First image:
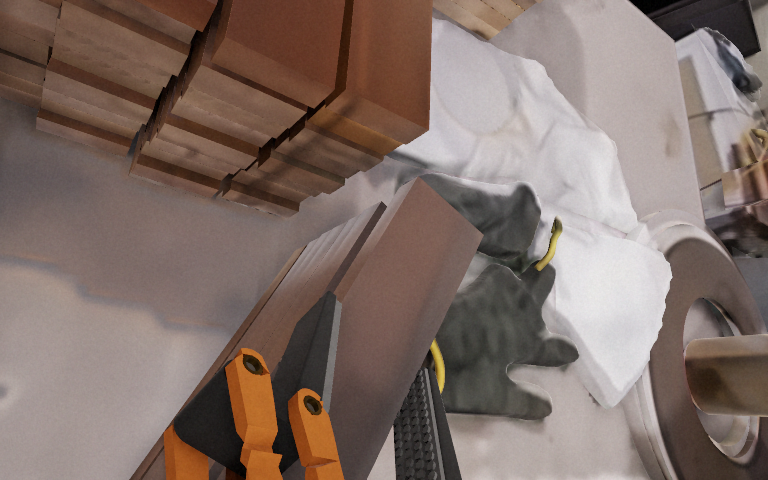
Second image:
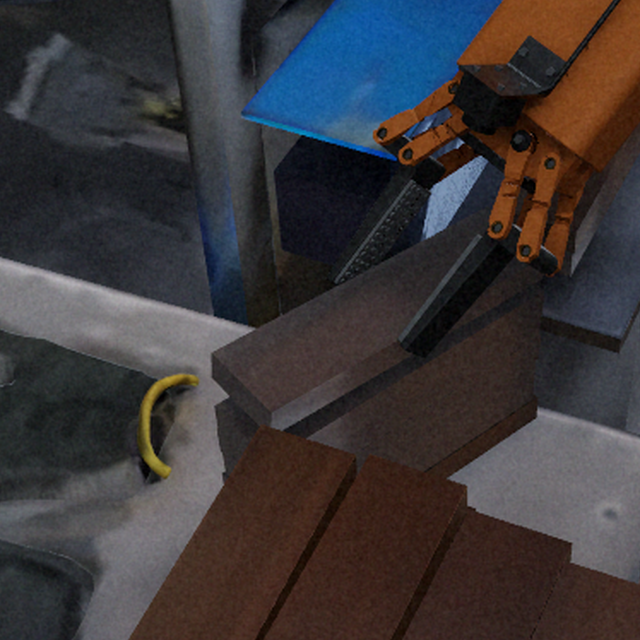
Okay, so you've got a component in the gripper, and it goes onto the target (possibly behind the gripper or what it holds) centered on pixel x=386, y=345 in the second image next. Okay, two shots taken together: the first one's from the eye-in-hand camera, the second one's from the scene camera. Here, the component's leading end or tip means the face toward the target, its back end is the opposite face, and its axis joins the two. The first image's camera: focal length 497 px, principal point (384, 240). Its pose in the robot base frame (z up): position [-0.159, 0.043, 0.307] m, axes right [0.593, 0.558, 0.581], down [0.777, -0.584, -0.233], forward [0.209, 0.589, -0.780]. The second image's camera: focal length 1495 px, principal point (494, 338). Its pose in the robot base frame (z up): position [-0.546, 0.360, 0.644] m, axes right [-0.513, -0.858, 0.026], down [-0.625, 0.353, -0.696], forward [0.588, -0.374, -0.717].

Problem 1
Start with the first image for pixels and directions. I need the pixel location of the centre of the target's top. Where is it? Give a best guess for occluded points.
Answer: (331, 366)
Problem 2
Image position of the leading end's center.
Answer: (347, 365)
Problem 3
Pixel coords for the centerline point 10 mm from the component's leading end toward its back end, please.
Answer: (358, 364)
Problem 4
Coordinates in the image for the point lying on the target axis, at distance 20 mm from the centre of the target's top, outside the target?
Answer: (355, 365)
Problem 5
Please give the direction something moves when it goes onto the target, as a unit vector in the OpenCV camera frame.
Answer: [-0.58, 0.23, 0.78]
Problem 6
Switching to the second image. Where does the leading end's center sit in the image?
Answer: (385, 325)
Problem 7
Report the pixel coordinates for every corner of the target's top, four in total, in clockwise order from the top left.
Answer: (213, 405), (486, 245), (545, 290), (269, 461)
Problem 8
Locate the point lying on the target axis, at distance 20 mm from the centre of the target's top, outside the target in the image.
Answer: (384, 317)
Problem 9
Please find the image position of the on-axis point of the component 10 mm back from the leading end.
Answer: (386, 311)
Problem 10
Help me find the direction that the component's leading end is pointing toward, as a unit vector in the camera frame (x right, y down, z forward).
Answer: [-0.13, 0.68, 0.72]
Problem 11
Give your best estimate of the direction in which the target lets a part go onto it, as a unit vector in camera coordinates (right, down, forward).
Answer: [-0.03, 0.70, 0.72]
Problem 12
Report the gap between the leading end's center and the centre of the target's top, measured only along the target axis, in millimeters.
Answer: 14.4
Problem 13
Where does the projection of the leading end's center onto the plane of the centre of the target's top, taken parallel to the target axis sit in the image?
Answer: (386, 346)
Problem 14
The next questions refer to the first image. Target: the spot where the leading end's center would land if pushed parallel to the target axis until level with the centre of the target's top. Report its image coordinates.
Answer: (331, 366)
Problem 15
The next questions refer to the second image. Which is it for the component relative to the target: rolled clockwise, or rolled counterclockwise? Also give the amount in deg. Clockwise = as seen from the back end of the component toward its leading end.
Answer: 1° counterclockwise
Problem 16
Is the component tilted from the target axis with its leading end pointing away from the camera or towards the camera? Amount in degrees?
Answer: 1° away
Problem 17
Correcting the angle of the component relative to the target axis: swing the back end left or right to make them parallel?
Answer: Left
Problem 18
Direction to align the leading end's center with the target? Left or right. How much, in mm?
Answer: 0.0 mm
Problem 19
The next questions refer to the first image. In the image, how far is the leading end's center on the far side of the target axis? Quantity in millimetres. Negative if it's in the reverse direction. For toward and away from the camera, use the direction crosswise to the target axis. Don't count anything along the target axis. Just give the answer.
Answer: -0.1
